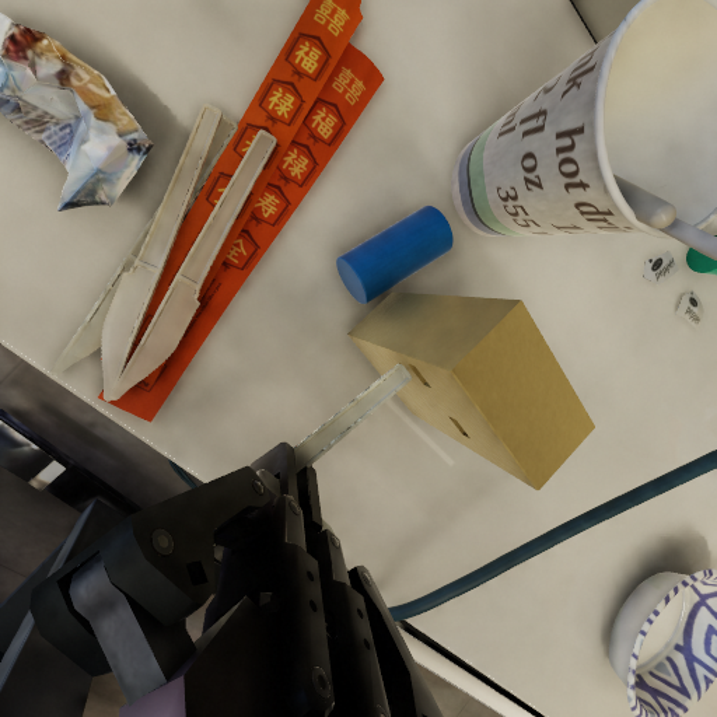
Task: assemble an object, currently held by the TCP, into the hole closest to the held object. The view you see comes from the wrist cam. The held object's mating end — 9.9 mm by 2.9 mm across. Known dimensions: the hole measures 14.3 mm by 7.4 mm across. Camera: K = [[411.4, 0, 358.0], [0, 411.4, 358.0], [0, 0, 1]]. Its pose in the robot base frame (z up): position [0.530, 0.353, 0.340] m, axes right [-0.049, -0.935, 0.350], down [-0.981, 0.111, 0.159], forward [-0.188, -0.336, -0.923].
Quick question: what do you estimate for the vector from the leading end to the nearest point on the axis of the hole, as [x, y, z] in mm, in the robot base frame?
[-3.6, -2.7, 4.0]
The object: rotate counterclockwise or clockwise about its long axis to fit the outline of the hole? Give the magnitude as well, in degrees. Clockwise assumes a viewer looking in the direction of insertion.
Hard to tell from this view: somewhere between 38° clockwise and 8° clockwise. I'd look again from closer, or from another side.
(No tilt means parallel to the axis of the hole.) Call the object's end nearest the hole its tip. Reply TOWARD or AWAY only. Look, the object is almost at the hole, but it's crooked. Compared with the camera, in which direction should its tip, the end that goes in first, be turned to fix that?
AWAY
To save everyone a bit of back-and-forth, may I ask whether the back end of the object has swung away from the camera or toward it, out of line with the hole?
Away
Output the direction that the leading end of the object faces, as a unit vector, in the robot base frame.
[0.59, -0.78, 0.19]
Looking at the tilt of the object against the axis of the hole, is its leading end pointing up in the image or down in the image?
Down
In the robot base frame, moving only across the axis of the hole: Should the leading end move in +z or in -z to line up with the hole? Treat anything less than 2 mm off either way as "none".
+z
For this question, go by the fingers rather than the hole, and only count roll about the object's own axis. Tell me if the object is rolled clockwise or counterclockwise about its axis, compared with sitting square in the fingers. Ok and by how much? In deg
Hard to tell from this view: somewhere between 0° and 30° counterclockwise. I'd look again from closer, or from another side.
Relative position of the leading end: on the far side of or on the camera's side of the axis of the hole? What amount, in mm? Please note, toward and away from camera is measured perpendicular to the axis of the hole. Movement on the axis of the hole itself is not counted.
Hard to tell from this view: somewhere between 8.0 mm to the camera's side and 4.0 mm to the far side. I'd look again from closer, or from another side.
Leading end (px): [406, 369]
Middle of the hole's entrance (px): [419, 375]
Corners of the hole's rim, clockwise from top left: [406, 362], [414, 365], [432, 388], [423, 384]
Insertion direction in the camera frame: [0.72, -0.68, 0.16]
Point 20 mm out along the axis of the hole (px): [387, 406]
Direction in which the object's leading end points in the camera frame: [0.77, -0.64, -0.02]
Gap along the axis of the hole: 2.0 mm
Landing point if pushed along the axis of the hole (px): [409, 366]
